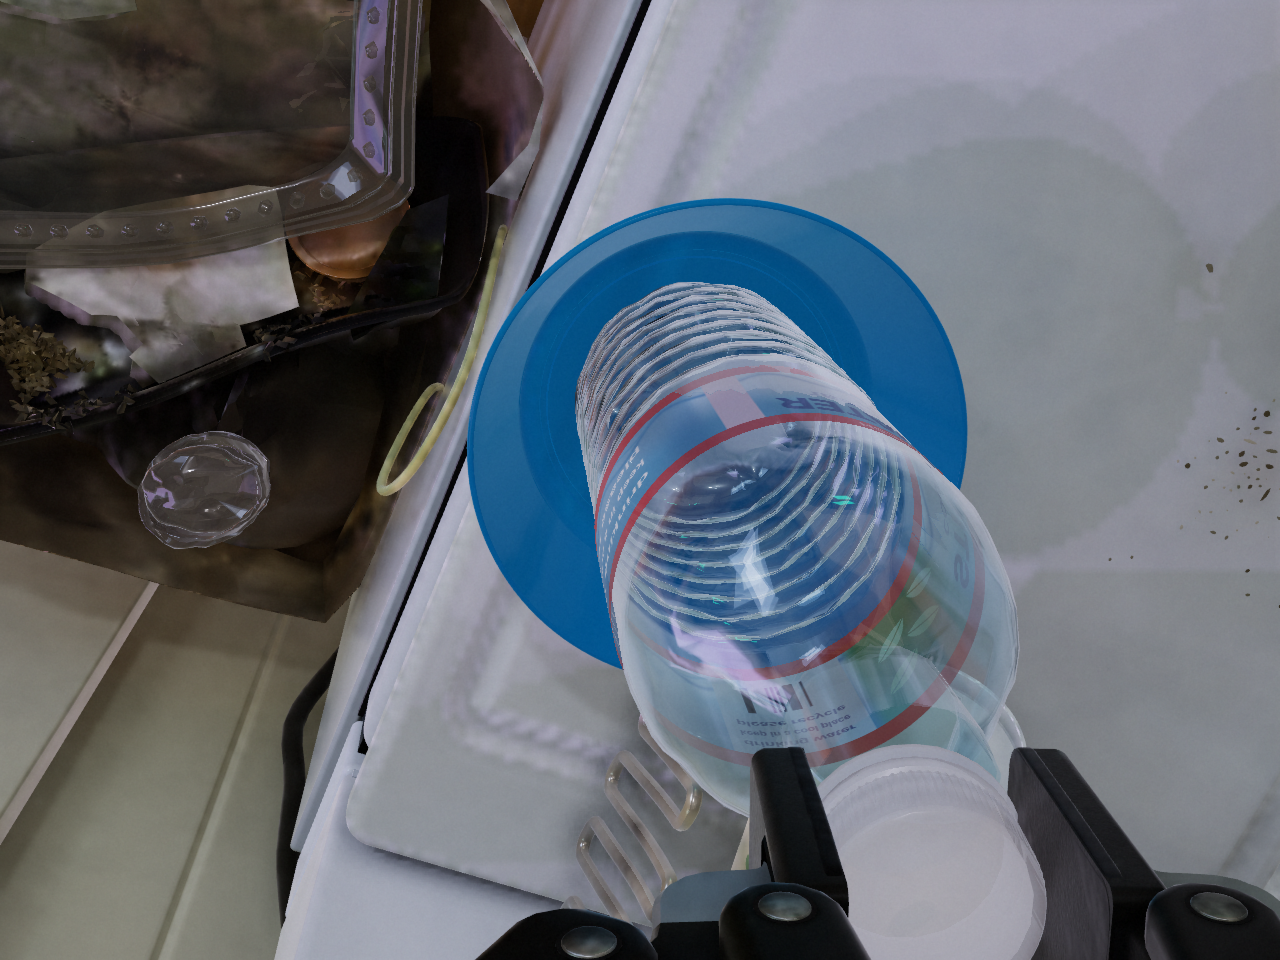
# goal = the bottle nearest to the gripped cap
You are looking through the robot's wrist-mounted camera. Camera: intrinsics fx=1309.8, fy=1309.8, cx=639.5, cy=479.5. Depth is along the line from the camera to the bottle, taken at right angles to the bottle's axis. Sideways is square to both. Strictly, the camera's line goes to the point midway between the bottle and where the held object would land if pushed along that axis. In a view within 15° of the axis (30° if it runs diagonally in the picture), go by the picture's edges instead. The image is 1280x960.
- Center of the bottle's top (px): (905,792)
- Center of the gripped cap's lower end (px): (906,850)
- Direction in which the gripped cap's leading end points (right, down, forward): [0.01, -0.21, 0.98]
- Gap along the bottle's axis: 3.3 mm
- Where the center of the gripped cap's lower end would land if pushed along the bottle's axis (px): (899,835)
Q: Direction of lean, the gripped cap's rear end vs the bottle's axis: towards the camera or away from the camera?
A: Towards
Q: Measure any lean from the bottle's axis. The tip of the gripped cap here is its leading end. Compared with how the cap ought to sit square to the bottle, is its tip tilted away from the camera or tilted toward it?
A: Away from the camera
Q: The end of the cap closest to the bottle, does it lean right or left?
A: It leans right.
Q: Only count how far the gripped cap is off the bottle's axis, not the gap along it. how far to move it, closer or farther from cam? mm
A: closer, 5.3 mm
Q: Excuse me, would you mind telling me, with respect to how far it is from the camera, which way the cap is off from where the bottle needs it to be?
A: Too far from the camera
